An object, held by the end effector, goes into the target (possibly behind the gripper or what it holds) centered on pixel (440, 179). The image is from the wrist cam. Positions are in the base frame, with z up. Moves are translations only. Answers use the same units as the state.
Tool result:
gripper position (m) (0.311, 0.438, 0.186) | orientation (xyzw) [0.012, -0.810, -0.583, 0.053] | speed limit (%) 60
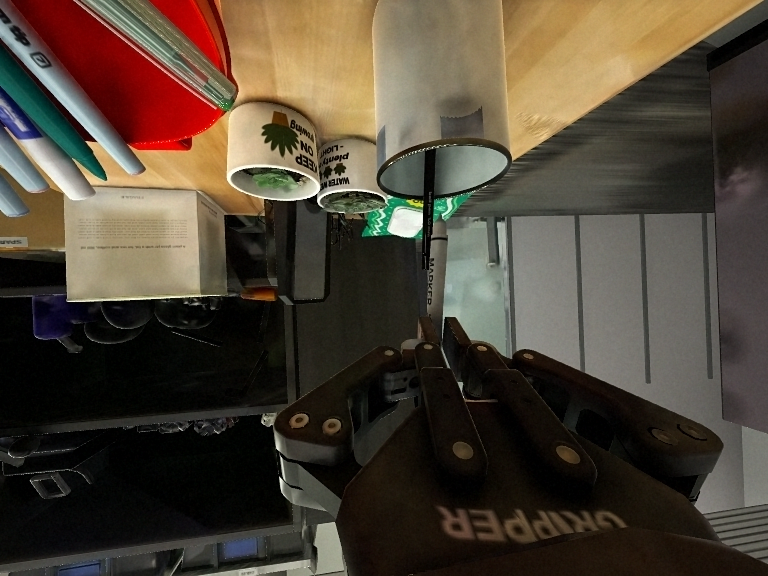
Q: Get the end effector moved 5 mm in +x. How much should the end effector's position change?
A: (0.005, 0.000, 0.000)
